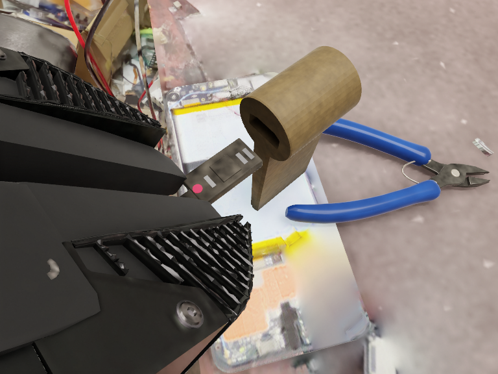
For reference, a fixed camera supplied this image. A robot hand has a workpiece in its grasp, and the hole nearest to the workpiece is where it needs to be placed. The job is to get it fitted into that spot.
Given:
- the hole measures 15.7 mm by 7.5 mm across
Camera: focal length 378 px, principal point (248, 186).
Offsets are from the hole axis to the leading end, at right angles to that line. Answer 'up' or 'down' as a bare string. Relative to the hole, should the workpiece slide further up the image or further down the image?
up
